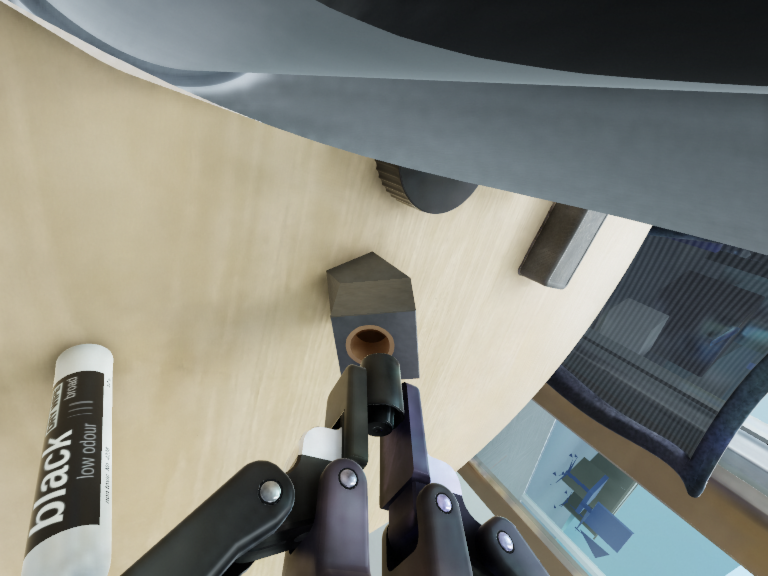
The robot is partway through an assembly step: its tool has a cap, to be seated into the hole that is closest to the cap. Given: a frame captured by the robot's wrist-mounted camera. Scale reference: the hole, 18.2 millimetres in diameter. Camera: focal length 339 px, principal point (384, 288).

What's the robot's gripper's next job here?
Tilt the cap's tail end 13° closer to the camera, pivoting on its leading end. Shift the cap 4.7 mm left and 5.4 mm farther from the camera. Then push it straight in.

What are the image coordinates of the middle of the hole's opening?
(370, 346)

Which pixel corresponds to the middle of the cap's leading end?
(380, 365)

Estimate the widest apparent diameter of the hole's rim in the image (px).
39 px

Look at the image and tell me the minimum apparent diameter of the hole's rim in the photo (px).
33 px

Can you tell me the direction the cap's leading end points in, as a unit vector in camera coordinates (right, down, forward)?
[0.02, -0.61, 0.79]

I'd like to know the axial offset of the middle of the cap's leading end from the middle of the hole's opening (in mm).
20.9 mm

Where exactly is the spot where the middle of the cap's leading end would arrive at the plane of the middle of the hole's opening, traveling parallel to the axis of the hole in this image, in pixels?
(380, 336)
